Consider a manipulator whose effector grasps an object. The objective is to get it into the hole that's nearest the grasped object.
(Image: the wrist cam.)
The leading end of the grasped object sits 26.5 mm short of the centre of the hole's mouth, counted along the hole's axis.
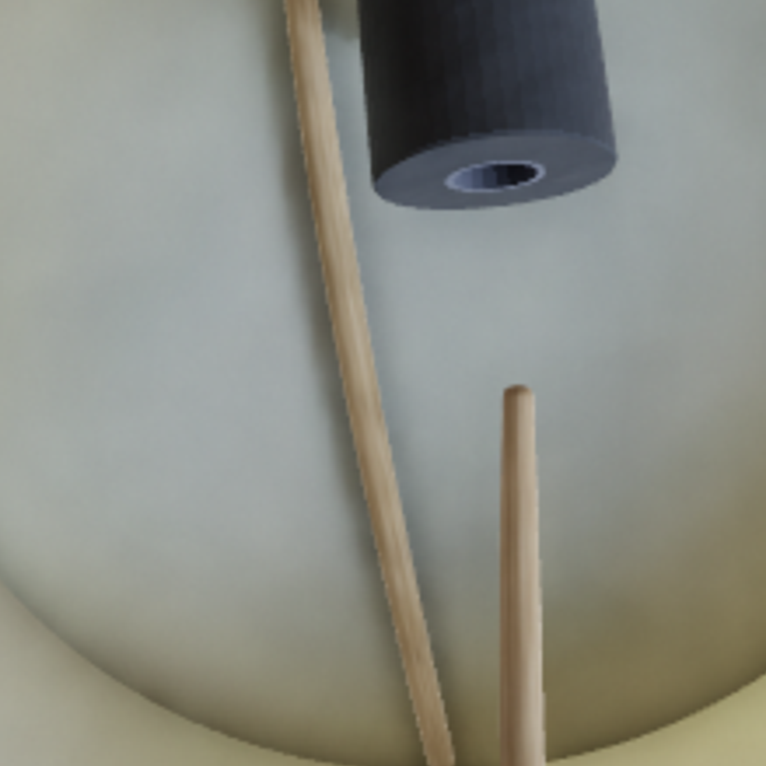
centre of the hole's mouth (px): [495, 176]
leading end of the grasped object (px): [517, 384]
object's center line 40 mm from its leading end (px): [521, 706]
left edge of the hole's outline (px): [452, 182]
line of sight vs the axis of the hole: 73°
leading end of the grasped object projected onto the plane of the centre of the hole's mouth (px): [493, 172]
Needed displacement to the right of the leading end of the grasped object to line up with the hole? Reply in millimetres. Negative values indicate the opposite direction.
0.2
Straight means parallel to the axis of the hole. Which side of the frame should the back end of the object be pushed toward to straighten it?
Right
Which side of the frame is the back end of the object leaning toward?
Left
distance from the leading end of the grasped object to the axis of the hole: 2.0 mm
